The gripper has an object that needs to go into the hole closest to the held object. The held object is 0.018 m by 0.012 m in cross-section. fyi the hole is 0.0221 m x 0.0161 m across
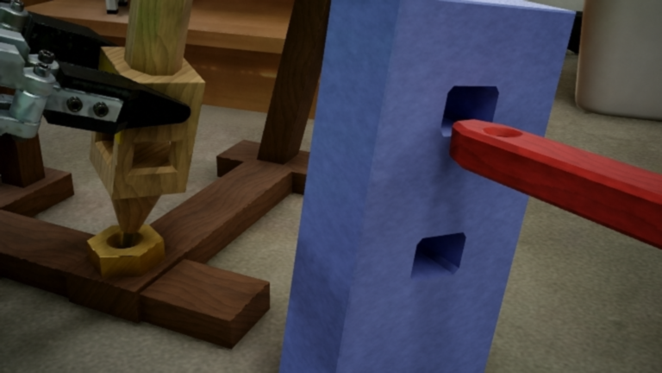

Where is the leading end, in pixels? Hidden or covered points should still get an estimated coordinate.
x=460, y=138
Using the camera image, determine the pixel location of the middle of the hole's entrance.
x=470, y=111
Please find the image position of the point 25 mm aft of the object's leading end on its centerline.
x=519, y=159
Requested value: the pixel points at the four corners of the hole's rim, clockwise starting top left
x=449, y=85, x=500, y=86, x=489, y=134, x=438, y=136
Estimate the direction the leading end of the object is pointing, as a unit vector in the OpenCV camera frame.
[-0.53, -0.30, 0.79]
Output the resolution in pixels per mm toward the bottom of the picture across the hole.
3.2
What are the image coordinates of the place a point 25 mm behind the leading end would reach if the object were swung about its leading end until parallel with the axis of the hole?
x=519, y=165
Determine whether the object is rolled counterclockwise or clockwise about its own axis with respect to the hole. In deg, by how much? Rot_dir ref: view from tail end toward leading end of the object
3° counterclockwise
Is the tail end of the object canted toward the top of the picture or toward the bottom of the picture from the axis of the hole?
Up
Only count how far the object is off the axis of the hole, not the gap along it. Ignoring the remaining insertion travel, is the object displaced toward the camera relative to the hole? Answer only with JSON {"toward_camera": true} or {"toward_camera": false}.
{"toward_camera": true}
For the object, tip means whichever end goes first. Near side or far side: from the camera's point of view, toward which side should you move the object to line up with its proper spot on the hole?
Far side
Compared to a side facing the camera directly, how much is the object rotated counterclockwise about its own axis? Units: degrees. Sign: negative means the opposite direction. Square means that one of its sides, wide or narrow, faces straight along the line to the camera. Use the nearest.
+19
